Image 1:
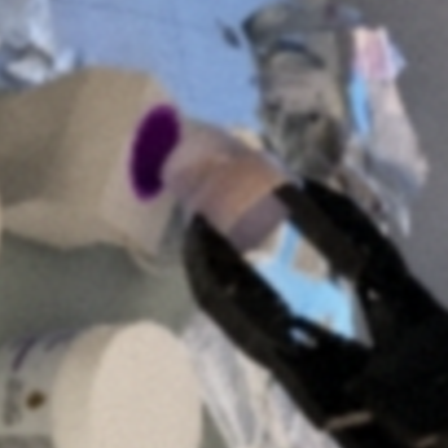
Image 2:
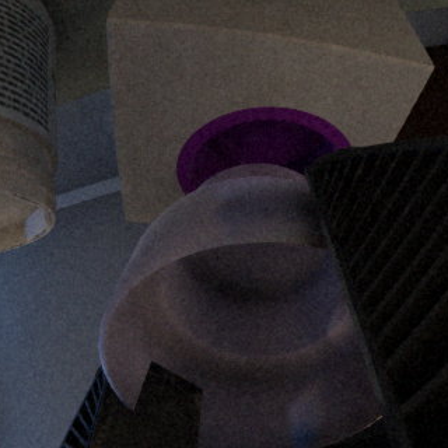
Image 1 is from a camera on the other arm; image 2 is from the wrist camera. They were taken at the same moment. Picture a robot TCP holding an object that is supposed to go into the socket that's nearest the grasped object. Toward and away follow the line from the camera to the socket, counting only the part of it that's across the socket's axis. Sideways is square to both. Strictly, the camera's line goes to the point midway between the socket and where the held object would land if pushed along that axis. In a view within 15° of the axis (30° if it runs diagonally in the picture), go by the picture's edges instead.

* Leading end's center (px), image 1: (190, 153)
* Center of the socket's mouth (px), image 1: (155, 152)
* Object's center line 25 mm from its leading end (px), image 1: (221, 183)
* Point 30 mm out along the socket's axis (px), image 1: (204, 164)
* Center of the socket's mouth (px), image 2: (266, 175)
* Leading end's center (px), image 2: (257, 233)
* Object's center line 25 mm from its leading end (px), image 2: (259, 283)
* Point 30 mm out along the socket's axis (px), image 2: (270, 258)
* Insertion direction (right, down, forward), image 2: [-0.06, -0.80, 0.59]
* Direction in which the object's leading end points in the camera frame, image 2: [-0.07, -0.43, 0.90]
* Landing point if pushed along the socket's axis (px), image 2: (256, 184)
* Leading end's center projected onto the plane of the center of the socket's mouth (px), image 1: (160, 146)

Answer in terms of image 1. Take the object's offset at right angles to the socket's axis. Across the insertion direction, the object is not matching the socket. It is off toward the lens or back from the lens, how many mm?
Back from the lens, 4 mm.

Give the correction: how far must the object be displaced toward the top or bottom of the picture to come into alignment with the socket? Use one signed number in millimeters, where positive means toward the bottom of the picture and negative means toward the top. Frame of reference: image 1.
+4 mm

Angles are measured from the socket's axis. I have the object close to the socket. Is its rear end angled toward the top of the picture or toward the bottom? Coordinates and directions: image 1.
Bottom
